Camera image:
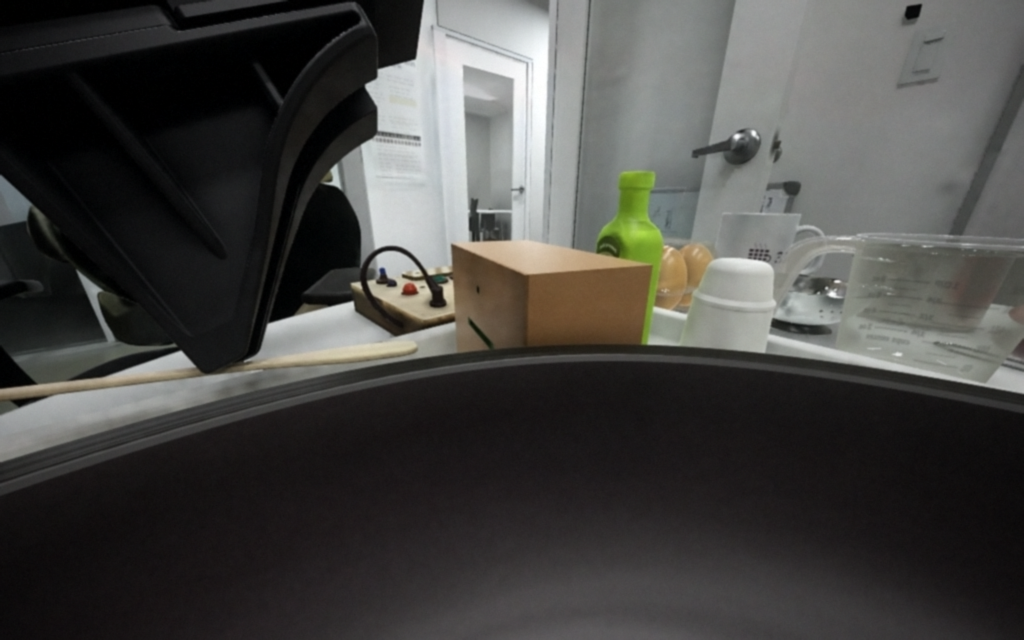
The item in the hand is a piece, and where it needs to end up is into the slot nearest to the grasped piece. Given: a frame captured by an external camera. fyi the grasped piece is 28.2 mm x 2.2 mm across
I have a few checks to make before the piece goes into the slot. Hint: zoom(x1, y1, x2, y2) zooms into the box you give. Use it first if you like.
zoom(100, 80, 660, 640)
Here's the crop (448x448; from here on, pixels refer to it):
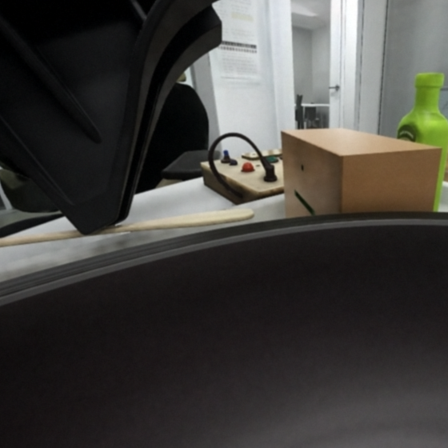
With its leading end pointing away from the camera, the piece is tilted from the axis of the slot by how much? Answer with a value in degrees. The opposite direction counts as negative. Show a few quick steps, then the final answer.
Leading end at (253, 212)
50 mm back along its center line: (134, 226)
If it were straight, that would be at (134, 230)
The difference has a component of 0.0 px nearer to the camera
At about 0.81 px/mm, that's 0.0 / 0.81 = 0.0 mm
Its tail end leans asin(0.0 / 50) = 0° that way
So: 0
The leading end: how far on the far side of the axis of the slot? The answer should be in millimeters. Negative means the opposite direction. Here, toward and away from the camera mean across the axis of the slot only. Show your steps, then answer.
Leading end at (253, 212), slot at (303, 202)
Gap along the axis ≈ 25.7 mm
Pushed straight in, it lands at (301, 205)
Its miss has a component of 2.0 px further from the camera
Scale that way ≈ 0.49 px/mm
Offset = 2.0 / 0.49 = 4.1 mm
So: 4.1
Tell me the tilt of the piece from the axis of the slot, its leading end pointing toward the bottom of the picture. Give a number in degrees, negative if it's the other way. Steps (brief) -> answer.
Leading end at (253, 212)
50 mm back along its center line: (134, 226)
If it were straight, that would be at (134, 230)
The difference has a component of 3.3 px toward the top of the picture
At about 2.3 px/mm, that's 3.3 / 2.3 = 1.4 mm
Its tail end leans asin(1.4 / 50) = 2° that way, so its leading end points toward the bottom of the picture
So: 2
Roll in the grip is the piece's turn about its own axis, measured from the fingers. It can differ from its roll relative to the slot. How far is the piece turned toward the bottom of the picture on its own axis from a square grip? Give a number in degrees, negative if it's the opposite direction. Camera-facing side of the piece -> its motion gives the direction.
7
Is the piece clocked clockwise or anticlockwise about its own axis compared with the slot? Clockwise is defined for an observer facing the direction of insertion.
Anticlockwise
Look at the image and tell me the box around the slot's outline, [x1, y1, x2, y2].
[295, 191, 312, 215]
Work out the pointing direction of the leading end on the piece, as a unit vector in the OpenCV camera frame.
[0.93, -0.09, 0.37]
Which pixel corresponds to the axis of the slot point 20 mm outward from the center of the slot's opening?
(265, 207)
